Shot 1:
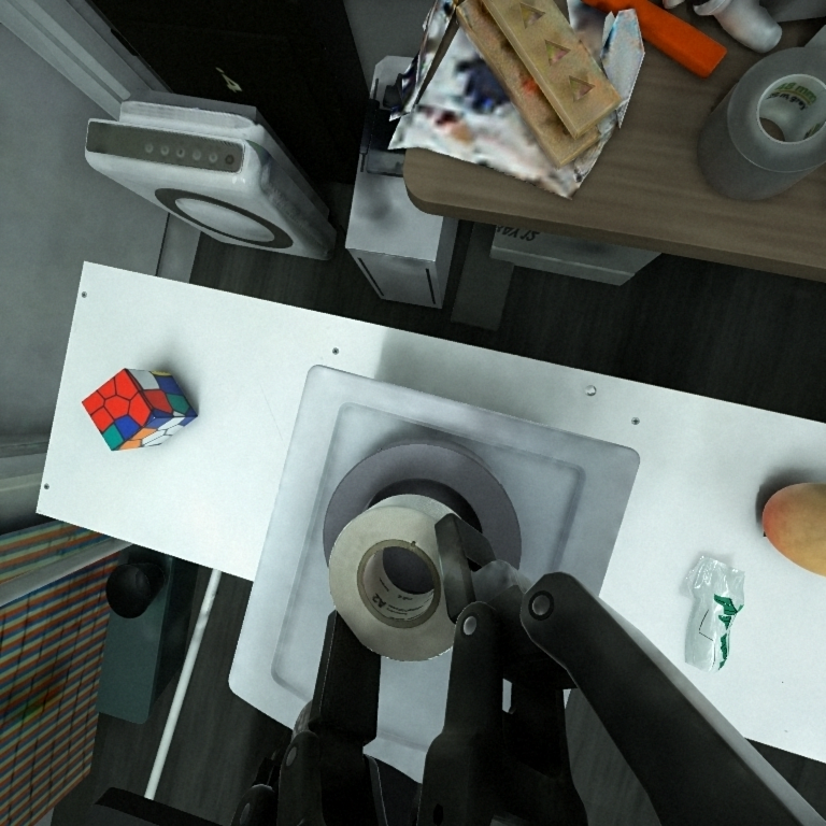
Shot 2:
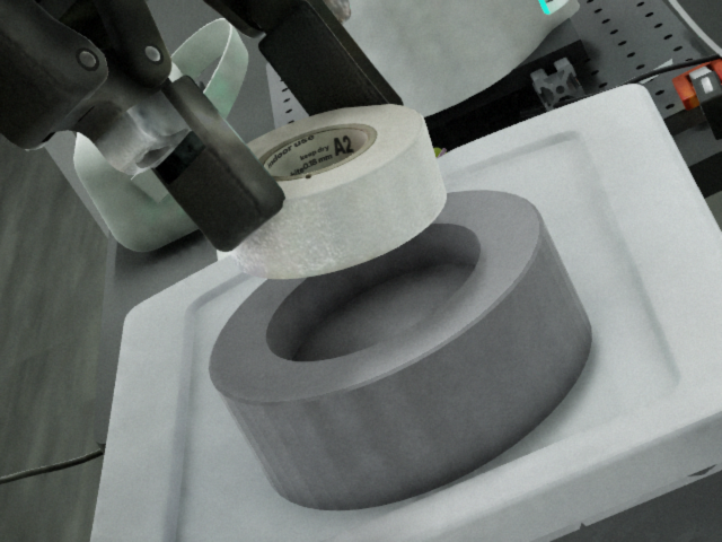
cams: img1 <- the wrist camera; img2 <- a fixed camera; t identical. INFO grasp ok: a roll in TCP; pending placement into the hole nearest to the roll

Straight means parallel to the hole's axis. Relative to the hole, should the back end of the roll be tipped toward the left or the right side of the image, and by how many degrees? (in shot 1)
Toward the right side, 8 degrees
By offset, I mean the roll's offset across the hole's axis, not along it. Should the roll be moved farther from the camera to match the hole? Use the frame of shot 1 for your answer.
No
